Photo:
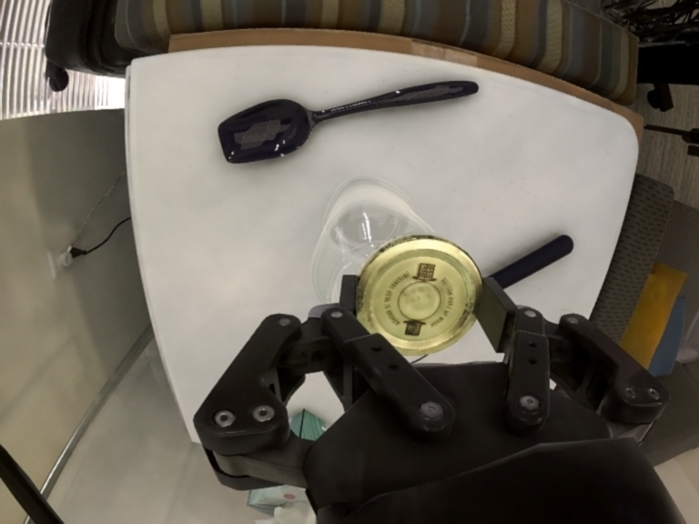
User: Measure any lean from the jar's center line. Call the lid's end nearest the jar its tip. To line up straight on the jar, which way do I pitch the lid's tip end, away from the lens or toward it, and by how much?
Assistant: Toward the lens, 3°

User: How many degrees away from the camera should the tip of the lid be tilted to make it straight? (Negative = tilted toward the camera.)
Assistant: -3°

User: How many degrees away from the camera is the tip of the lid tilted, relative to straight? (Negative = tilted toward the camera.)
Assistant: 3°

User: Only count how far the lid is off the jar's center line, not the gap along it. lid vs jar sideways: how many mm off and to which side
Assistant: 19 mm, right

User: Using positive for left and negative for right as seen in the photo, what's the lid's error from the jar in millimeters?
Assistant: -19 mm

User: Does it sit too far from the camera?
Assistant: No.

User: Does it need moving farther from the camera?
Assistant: Yes.
